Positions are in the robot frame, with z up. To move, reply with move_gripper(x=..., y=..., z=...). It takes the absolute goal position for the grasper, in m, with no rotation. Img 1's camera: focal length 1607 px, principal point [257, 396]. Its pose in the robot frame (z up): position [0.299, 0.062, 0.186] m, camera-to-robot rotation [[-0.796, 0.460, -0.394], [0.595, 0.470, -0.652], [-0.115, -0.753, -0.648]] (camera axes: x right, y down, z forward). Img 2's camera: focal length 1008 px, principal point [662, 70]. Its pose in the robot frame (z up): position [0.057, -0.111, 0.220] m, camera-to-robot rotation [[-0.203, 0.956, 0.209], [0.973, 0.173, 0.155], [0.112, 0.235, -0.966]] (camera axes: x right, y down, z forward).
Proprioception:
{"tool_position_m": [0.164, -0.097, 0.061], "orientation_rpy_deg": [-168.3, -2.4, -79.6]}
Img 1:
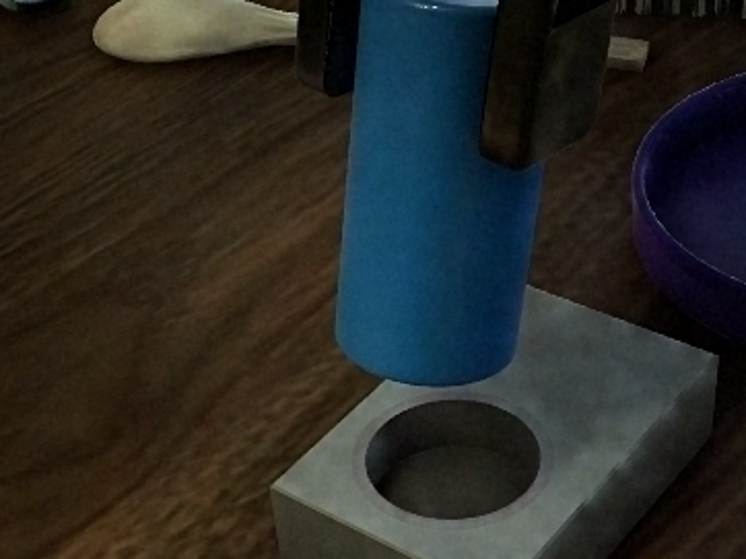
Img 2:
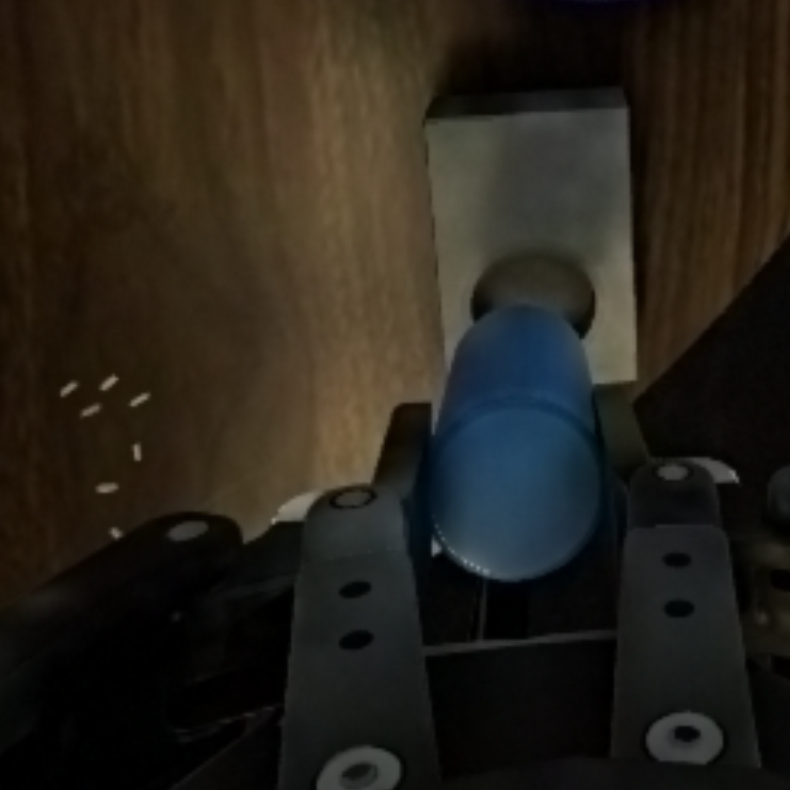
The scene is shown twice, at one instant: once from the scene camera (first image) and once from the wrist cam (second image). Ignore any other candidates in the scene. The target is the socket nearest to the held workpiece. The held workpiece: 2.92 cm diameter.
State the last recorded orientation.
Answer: [-168.3, -2.4, -79.6]
